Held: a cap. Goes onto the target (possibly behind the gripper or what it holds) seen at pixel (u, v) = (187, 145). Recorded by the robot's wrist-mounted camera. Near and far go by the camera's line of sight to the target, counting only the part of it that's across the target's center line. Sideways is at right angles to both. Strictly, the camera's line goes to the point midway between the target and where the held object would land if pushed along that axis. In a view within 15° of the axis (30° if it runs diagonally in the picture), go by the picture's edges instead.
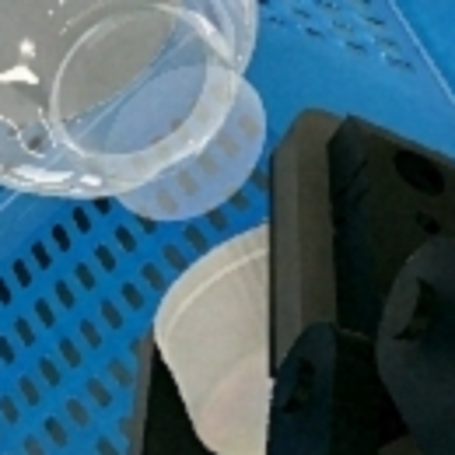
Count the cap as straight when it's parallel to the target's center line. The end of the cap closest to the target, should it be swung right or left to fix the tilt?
It should be swung left.
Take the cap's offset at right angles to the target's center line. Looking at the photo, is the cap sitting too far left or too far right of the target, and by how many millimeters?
Too far left, 4.0 mm
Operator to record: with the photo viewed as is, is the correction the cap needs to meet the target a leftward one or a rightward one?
Rightward
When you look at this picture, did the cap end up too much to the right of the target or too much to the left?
left
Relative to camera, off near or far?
Far
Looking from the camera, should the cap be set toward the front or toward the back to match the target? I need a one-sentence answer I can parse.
It should be set toward the front.
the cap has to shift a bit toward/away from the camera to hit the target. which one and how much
toward, 1.2 mm
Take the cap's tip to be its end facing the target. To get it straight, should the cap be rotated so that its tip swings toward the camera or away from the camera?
Away from the camera
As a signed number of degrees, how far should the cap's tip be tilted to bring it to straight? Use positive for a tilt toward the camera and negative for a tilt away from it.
-13°
